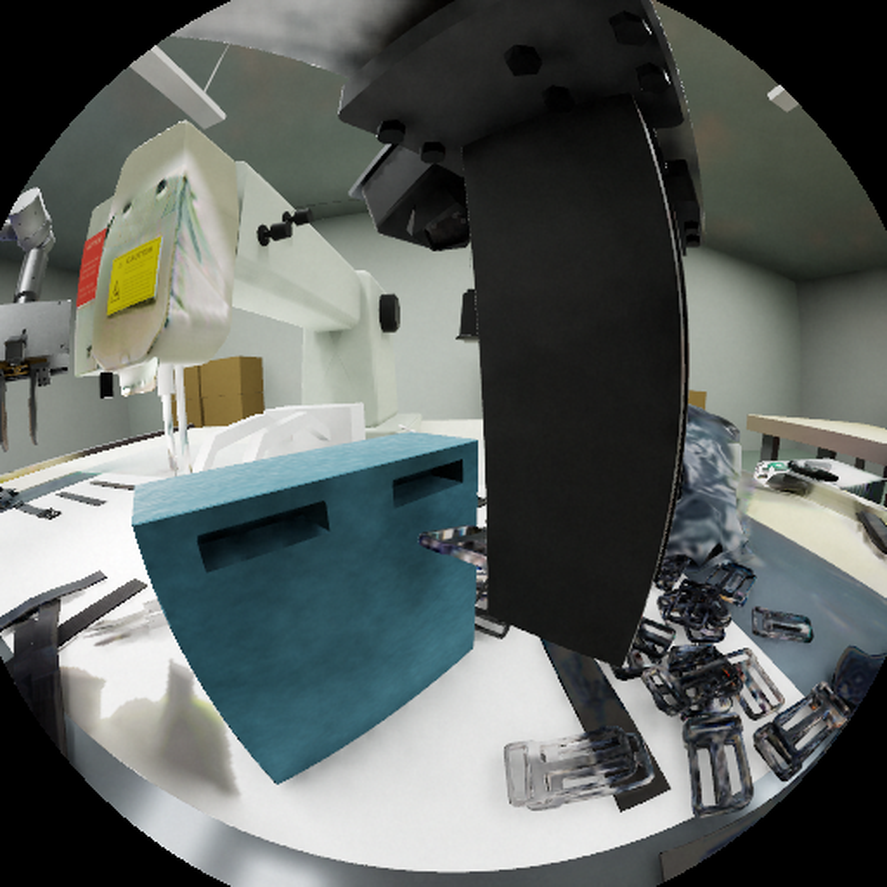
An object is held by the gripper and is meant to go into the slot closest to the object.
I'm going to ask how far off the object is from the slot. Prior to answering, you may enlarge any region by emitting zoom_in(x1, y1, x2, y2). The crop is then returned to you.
zoom_in(320, 420, 550, 650)
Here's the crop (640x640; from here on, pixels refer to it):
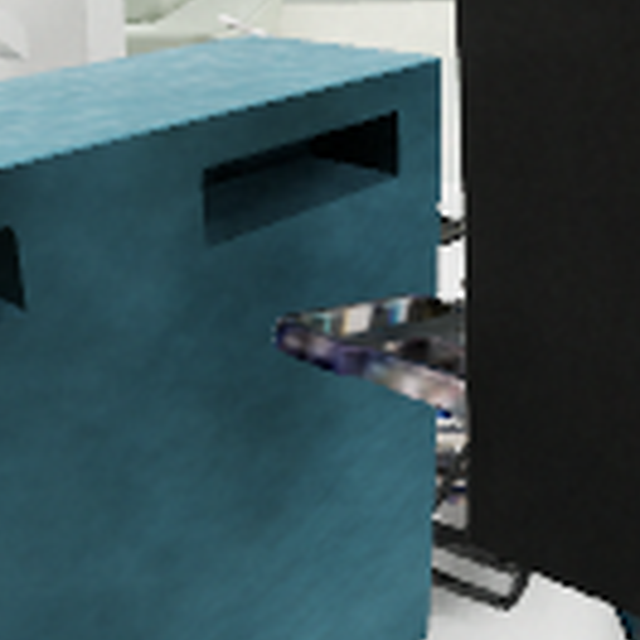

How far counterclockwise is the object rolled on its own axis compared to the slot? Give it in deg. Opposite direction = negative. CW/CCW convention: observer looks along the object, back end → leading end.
-14

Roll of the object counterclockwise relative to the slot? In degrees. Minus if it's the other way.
-14

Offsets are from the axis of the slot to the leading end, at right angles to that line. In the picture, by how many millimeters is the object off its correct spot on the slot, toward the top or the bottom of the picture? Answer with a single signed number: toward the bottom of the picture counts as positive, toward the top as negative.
+12 mm

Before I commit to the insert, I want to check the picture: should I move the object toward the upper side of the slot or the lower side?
Move it toward the upper side in the picture.

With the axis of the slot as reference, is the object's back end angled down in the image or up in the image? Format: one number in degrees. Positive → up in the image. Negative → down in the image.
0

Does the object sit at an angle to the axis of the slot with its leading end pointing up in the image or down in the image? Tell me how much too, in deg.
0°
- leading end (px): (346, 314)
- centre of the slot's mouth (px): (311, 173)
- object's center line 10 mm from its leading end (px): (437, 345)
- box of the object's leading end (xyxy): [262, 290, 416, 342]
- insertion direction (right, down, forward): [-0.76, -0.11, 0.64]
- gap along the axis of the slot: 6 mm
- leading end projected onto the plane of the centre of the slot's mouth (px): (296, 297)
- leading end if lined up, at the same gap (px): (363, 185)
